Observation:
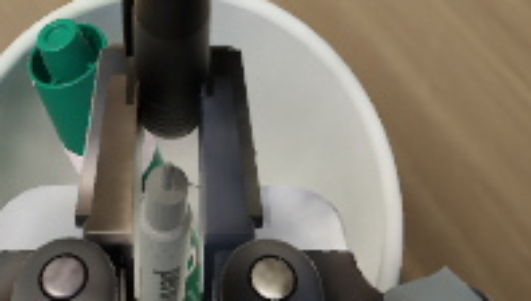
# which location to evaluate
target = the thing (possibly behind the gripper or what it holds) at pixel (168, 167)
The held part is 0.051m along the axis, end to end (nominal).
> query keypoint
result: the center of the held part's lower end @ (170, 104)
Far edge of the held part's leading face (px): (172, 70)
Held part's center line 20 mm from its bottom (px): (171, 56)
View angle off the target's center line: 16 deg
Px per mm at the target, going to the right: 5.0
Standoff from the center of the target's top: 25.9 mm
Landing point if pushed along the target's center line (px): (168, 150)

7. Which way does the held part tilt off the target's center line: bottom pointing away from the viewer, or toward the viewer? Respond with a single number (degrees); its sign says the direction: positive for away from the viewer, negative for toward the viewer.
0

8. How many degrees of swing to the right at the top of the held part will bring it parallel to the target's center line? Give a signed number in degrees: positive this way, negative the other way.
1

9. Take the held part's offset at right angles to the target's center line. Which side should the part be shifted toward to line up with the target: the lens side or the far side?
the lens side

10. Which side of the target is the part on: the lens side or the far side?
the far side
